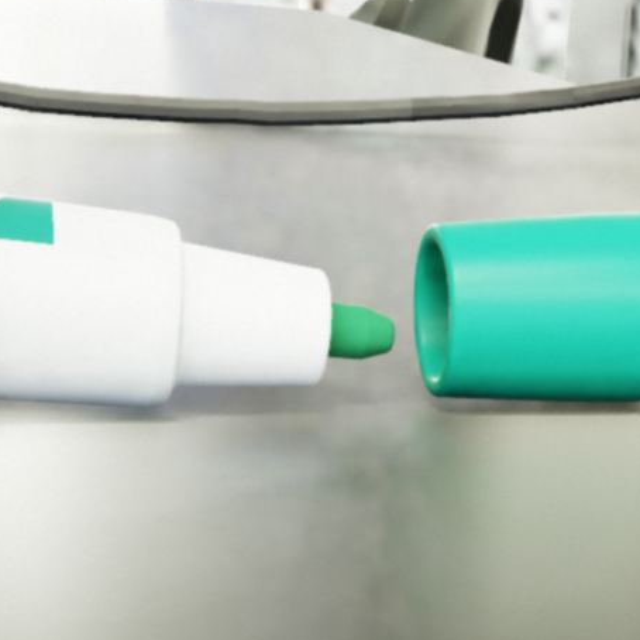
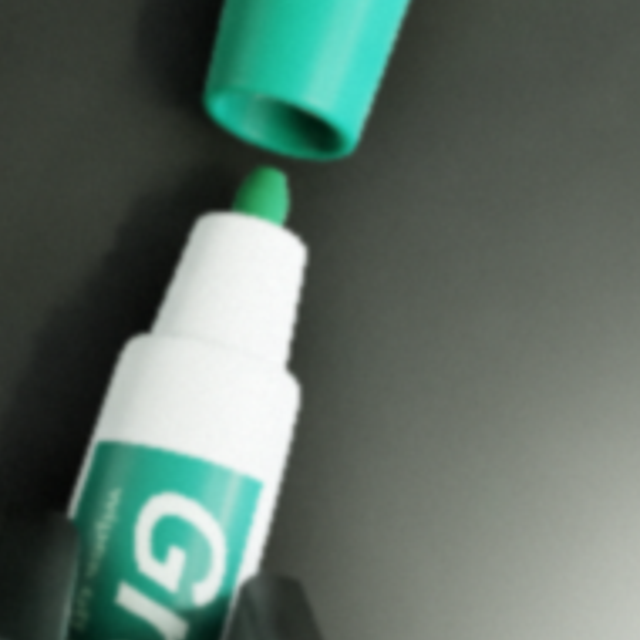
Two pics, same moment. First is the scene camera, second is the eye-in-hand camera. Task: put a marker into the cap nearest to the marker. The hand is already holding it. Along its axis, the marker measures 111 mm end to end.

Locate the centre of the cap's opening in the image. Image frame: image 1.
[432, 310]
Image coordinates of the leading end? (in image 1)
[392, 335]
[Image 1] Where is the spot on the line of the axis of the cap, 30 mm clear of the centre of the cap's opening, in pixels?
[109, 305]
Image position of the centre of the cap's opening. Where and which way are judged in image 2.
[279, 126]
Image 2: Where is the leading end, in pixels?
[270, 172]
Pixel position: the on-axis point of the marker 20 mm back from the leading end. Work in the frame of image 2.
[216, 358]
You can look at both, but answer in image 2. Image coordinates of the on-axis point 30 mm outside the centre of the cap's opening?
[190, 415]
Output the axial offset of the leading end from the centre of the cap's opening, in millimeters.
4.1
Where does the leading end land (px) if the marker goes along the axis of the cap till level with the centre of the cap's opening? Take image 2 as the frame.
[281, 135]
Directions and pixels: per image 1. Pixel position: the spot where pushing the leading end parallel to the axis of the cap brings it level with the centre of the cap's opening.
[432, 335]
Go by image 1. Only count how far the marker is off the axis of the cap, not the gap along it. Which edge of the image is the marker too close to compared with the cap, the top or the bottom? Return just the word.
bottom
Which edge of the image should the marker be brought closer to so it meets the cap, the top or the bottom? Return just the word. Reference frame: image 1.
top
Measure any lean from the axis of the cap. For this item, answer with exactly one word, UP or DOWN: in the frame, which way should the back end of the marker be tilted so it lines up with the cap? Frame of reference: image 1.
DOWN
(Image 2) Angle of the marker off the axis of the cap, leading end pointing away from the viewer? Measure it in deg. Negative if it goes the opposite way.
5
